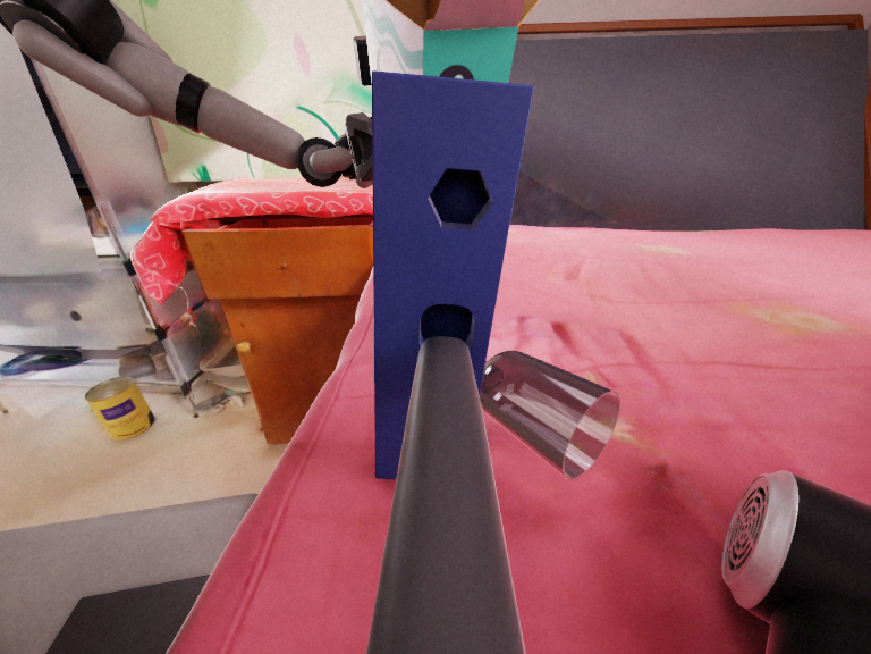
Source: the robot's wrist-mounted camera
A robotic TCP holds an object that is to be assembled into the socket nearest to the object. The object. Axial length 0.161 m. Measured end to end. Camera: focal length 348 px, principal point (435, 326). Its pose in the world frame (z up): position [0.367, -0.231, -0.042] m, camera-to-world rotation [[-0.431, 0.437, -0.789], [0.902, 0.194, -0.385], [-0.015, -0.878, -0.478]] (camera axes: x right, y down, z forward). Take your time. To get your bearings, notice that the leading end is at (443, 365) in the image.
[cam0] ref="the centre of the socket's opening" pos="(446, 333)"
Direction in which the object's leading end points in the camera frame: [0.02, -0.25, 0.97]
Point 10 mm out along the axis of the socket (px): (446, 345)
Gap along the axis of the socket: 12 mm
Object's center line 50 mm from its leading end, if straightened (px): (444, 465)
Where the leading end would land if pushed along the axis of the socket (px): (443, 349)
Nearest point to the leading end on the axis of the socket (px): (447, 348)
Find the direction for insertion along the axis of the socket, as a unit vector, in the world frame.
[-0.91, -0.42, 0.00]
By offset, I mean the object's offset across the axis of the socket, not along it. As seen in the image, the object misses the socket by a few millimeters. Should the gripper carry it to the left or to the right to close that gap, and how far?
To the right, 2 mm
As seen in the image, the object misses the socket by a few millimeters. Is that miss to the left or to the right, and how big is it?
To the left, 2 mm
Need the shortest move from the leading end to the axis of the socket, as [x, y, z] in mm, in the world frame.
[-0.6, 1.4, 8.1]
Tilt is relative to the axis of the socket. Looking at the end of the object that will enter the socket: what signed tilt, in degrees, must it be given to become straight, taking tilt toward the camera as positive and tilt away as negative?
14°
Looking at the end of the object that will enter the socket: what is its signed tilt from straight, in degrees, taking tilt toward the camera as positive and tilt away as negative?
-14°
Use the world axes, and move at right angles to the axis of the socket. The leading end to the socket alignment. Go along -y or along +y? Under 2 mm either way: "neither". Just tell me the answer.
neither
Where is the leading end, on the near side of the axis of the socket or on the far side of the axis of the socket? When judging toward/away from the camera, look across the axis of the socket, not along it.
Far side
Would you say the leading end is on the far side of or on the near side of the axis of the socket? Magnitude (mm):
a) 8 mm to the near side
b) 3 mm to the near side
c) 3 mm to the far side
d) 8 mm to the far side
d
